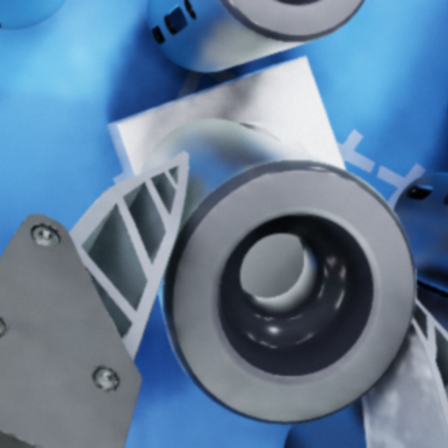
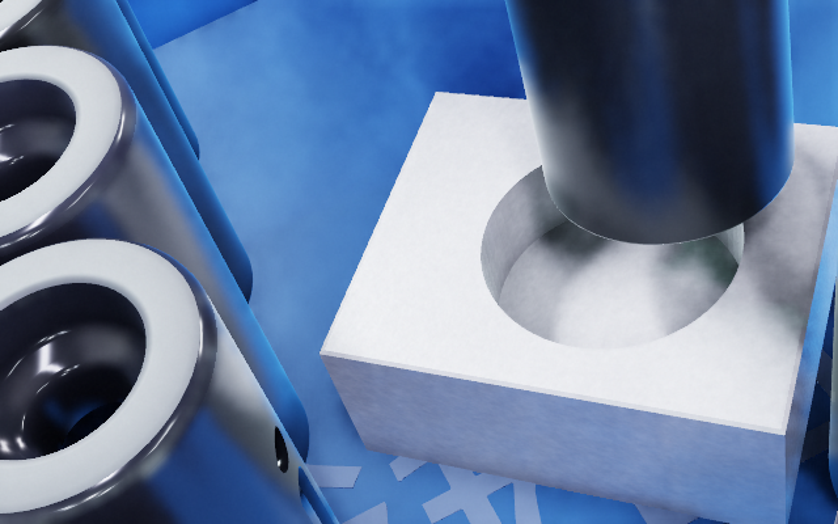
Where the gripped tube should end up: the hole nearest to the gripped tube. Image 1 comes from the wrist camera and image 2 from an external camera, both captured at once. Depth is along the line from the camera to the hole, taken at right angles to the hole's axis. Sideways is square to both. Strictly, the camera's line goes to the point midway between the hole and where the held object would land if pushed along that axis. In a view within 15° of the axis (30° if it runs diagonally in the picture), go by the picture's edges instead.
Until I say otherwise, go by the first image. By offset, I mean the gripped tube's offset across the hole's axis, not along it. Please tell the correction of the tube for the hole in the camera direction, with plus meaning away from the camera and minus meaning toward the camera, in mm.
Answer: +18.7 mm
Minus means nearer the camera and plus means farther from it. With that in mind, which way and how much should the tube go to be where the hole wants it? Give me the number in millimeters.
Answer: +18.7 mm
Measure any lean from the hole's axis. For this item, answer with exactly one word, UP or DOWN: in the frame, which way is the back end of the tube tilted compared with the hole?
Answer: DOWN
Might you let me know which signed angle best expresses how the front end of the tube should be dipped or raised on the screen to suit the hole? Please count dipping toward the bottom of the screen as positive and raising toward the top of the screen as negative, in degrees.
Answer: +6°
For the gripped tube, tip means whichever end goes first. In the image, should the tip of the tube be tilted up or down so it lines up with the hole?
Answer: down
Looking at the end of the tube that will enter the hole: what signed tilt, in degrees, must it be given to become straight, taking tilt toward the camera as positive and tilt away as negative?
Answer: 3°
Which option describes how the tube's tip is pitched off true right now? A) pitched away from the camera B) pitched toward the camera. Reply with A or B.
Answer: A
